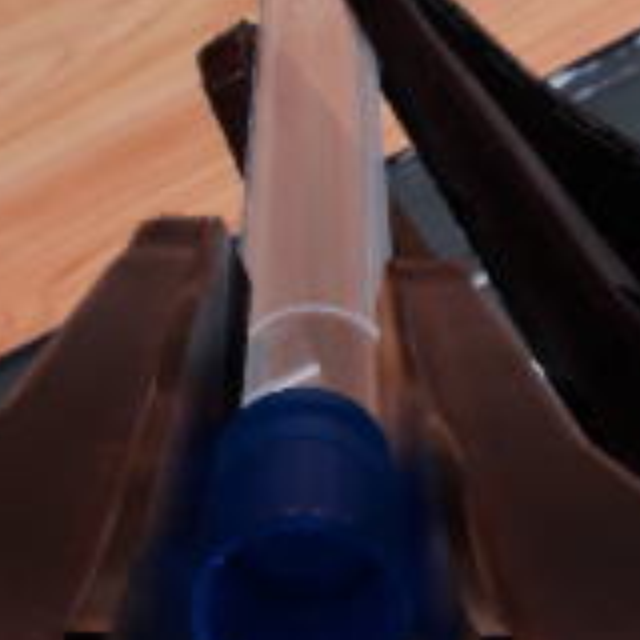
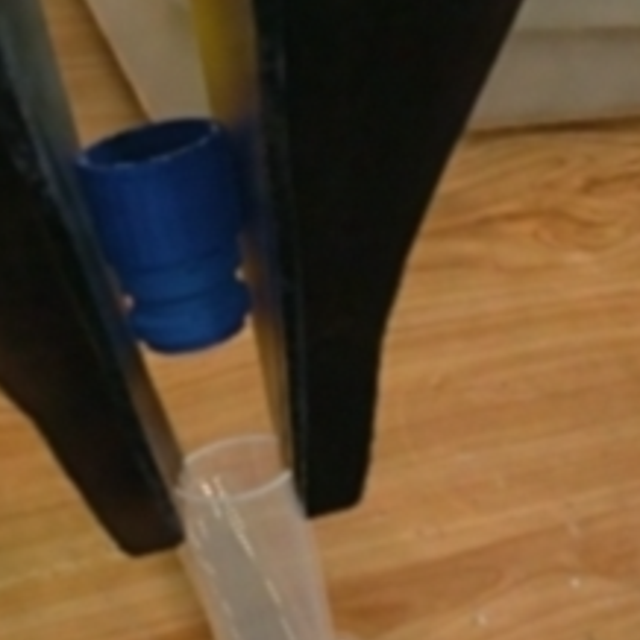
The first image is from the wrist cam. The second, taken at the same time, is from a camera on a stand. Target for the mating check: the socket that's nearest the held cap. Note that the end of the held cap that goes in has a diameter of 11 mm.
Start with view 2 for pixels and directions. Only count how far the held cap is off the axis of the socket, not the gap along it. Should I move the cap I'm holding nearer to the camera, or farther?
I should move it nearer.
